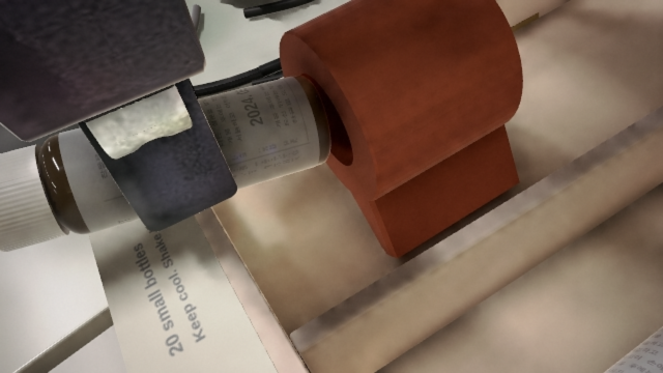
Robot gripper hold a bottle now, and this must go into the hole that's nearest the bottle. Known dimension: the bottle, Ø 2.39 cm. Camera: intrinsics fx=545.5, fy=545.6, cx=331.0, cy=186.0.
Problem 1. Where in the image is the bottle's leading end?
(315, 118)
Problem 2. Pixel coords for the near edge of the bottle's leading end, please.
(328, 111)
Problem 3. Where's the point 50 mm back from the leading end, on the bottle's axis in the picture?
(118, 172)
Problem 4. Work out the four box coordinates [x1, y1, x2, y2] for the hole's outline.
[299, 73, 353, 166]
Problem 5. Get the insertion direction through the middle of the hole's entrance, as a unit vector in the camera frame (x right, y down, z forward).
[0.85, -0.48, 0.22]
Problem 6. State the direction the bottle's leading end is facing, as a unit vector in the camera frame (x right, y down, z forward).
[0.91, -0.29, 0.29]
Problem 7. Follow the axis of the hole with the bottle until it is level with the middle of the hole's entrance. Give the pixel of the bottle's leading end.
(323, 114)
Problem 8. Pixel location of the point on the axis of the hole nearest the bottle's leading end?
(317, 125)
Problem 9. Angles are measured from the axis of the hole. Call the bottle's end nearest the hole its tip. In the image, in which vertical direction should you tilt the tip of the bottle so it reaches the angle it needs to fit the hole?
Up
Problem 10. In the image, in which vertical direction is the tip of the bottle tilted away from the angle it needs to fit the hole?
Down
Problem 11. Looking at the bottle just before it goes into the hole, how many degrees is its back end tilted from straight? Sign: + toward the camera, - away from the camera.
+3°
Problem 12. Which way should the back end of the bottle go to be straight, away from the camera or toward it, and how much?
Away from the camera, 3 degrees.
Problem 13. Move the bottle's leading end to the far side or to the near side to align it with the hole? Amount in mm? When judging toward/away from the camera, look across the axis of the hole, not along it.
Far side, 1.5 mm
